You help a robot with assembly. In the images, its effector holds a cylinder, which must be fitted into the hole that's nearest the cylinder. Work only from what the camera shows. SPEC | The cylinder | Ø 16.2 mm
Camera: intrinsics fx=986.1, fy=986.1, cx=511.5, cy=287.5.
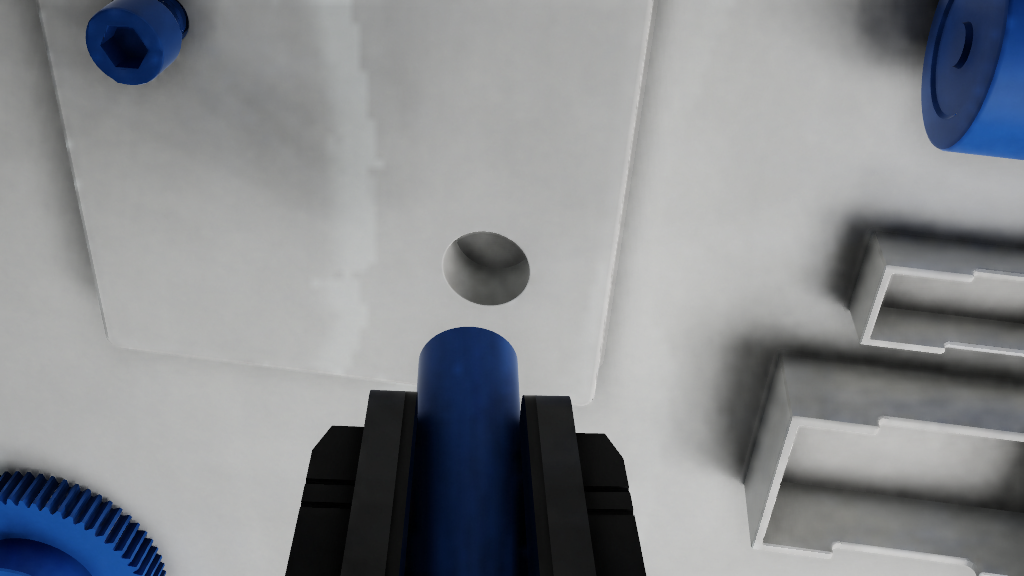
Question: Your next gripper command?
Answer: Swing the cylinder's back end 9° left, pivoting on its leading end. Shift the cylinder 1.0 mm left and 3.8 mm away from the camera. Then guide it straight in.
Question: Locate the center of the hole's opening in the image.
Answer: (485, 269)
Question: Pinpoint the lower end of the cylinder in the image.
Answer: (468, 362)
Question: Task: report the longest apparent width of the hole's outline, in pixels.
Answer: 86 px
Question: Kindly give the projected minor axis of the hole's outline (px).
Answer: 71 px
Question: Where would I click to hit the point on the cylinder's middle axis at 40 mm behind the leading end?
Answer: (466, 567)
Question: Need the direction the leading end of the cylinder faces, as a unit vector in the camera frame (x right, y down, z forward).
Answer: [-0.03, -0.61, 0.79]
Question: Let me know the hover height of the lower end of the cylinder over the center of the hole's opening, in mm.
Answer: 33.4 mm
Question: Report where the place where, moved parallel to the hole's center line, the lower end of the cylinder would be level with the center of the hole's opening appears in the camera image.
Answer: (494, 254)
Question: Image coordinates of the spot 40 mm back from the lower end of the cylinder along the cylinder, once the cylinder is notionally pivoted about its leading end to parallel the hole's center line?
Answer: (421, 552)
